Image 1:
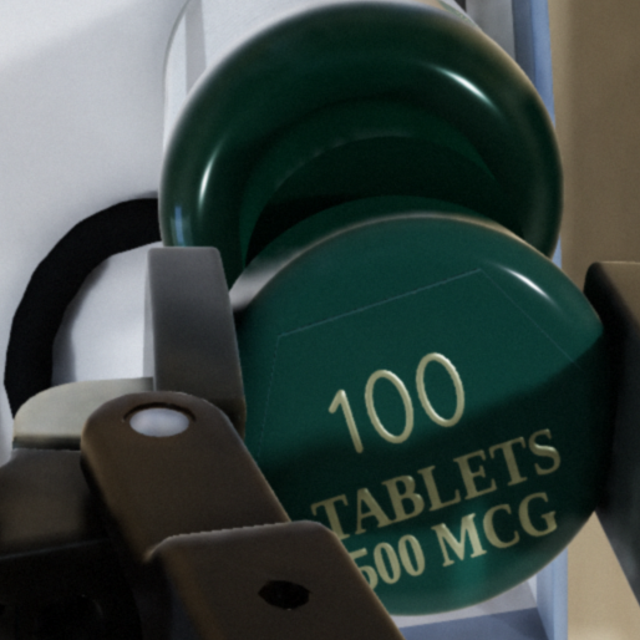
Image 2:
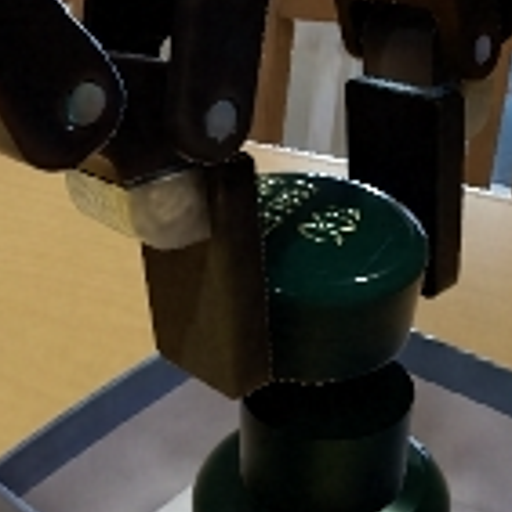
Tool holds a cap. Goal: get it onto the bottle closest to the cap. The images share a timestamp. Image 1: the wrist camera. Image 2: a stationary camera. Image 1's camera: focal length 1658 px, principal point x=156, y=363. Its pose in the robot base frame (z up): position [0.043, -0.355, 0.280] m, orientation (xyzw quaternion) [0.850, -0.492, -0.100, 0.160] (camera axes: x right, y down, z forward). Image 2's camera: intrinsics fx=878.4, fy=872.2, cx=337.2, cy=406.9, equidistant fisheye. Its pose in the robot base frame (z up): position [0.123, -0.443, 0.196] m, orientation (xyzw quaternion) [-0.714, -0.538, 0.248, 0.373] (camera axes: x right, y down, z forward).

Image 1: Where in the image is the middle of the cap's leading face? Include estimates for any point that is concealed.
x=390, y=380
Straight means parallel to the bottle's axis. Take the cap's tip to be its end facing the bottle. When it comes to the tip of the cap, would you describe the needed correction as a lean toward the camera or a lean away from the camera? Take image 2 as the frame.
Toward
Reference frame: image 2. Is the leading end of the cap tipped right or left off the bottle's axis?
Left
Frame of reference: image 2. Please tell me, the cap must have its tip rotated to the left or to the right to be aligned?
To the right.
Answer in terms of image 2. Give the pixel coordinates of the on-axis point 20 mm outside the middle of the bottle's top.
x=332, y=286
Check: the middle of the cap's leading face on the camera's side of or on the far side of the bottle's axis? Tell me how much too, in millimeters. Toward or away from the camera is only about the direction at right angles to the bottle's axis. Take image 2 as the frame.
Far side, 5.6 mm
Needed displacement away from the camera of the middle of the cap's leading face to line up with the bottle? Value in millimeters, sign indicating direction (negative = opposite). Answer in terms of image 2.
-5.6
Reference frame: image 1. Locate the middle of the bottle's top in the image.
x=385, y=273
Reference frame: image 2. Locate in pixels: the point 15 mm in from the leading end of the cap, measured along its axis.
x=307, y=237
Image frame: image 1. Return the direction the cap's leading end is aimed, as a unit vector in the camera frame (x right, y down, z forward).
[-0.01, -0.25, 0.97]
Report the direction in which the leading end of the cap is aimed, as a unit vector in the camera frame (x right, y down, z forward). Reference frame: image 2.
[-0.12, 0.73, 0.68]
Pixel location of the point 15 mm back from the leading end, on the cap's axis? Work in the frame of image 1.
x=413, y=420
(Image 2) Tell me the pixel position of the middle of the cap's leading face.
x=298, y=310
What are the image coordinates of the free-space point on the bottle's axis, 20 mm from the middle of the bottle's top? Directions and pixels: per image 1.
x=408, y=338
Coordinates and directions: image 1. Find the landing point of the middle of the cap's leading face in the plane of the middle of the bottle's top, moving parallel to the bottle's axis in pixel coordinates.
x=378, y=340
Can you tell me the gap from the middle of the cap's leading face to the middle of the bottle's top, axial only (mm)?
11.9 mm
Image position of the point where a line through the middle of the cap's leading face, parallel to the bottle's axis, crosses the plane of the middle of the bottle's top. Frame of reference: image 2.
x=297, y=366
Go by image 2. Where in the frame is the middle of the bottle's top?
x=327, y=385
